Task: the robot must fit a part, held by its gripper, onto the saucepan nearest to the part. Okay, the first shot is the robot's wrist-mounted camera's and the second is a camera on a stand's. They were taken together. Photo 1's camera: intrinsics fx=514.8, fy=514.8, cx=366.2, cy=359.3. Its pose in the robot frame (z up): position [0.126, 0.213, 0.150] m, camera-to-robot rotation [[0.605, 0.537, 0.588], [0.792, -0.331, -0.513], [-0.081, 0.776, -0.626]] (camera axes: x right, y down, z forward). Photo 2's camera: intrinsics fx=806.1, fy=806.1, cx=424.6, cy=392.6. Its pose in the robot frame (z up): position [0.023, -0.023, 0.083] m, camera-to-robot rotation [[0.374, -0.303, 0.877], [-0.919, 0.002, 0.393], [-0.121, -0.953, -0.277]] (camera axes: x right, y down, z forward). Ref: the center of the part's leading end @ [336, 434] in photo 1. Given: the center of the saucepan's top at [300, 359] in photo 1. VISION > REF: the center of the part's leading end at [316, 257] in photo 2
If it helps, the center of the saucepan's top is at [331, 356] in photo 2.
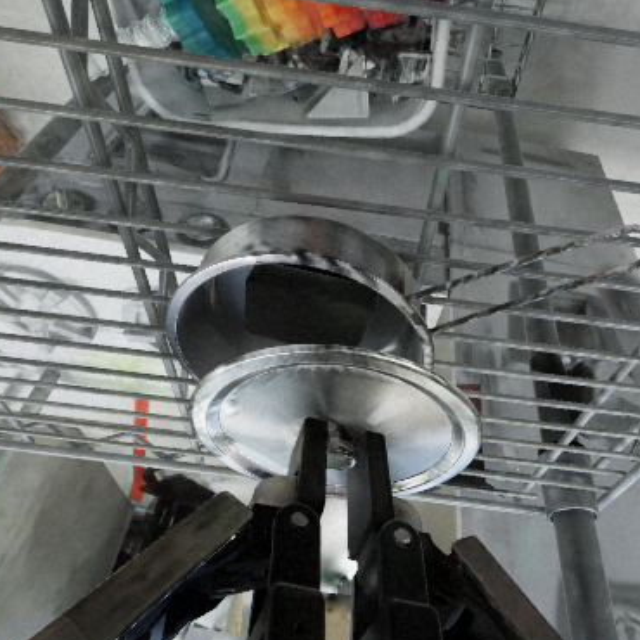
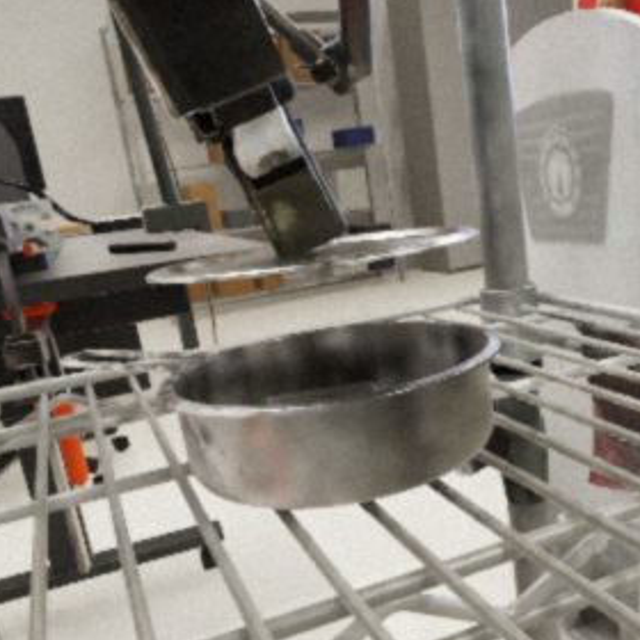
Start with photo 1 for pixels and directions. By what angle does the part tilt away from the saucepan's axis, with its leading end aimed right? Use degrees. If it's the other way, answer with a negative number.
-1
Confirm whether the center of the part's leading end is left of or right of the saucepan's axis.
right
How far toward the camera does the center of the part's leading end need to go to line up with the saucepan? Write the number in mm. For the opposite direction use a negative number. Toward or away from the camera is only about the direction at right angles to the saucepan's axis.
4.0
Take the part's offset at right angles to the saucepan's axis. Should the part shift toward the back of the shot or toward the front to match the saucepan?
Toward the front
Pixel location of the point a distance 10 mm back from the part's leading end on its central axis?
[333, 460]
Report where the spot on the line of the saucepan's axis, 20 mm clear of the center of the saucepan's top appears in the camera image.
[291, 403]
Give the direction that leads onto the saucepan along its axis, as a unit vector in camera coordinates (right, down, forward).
[0.08, -0.78, 0.63]
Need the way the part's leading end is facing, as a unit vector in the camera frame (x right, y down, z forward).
[0.06, -0.78, 0.62]
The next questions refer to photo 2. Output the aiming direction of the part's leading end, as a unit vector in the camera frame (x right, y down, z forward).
[0.13, 0.96, 0.26]
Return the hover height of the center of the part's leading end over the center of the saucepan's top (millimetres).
27.0
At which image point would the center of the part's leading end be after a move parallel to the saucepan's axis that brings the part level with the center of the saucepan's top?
[330, 343]
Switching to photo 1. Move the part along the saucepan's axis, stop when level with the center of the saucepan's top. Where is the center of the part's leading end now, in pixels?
[344, 373]
